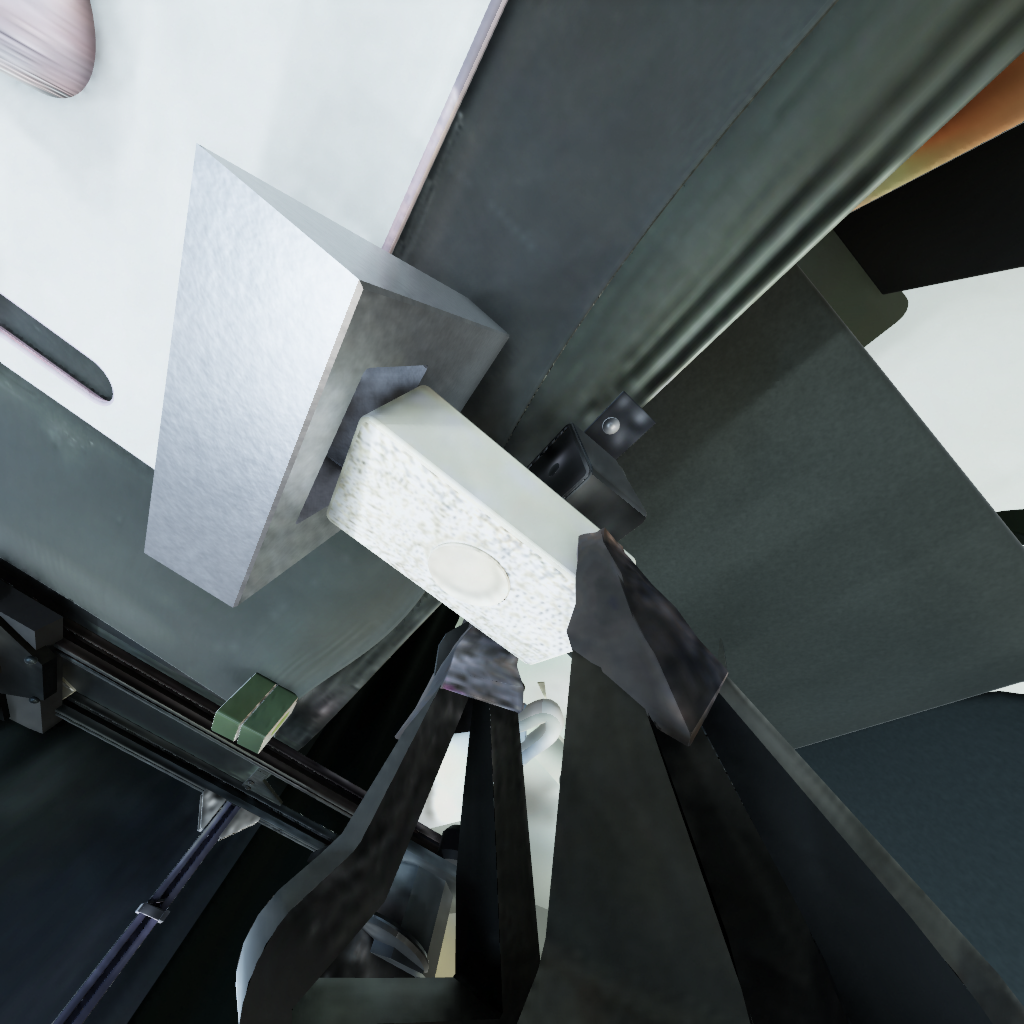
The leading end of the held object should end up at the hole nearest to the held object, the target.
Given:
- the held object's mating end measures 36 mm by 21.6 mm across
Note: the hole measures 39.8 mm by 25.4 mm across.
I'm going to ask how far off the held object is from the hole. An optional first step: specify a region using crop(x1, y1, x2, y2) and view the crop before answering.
crop(280, 240, 720, 680)
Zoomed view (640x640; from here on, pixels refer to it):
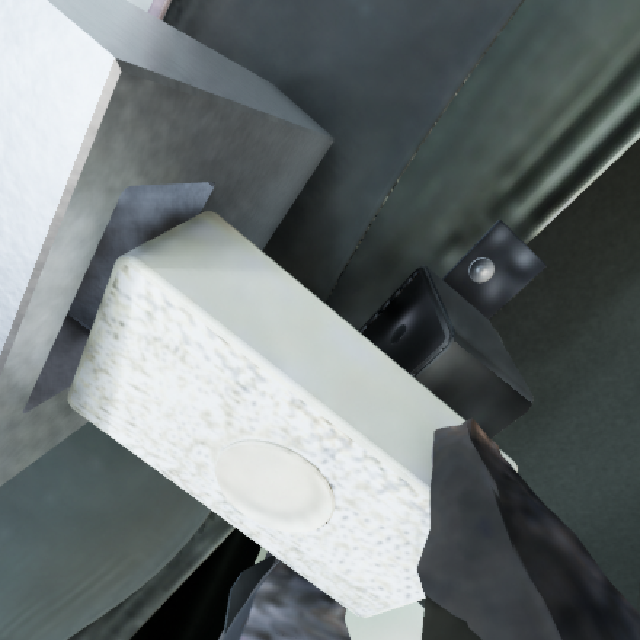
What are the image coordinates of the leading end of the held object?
(132, 307)
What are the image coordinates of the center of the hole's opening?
(122, 294)
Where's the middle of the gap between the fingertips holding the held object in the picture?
(383, 488)
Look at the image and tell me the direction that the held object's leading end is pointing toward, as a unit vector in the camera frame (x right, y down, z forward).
[-0.77, -0.61, -0.17]
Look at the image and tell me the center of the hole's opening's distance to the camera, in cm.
8.0 cm
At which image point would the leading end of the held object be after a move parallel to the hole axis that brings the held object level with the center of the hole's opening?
(124, 301)
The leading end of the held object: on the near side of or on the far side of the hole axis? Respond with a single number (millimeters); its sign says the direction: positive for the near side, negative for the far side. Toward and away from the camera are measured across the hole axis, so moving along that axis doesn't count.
-2.8
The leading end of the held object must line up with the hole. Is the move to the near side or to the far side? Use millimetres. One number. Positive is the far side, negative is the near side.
-2.8
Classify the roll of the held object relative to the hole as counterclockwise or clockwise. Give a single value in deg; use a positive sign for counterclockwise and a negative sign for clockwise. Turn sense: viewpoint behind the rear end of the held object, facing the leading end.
12.7
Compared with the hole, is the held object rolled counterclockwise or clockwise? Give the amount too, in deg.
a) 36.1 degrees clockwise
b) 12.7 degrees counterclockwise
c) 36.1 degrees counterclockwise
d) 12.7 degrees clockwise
b
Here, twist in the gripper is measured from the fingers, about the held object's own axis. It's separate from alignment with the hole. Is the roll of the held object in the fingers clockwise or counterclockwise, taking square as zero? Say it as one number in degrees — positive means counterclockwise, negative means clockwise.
1.2
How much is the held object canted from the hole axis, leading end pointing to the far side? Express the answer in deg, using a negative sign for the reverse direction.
-1.5
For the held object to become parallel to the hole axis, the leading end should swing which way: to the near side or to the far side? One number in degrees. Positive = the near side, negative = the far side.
-1.5
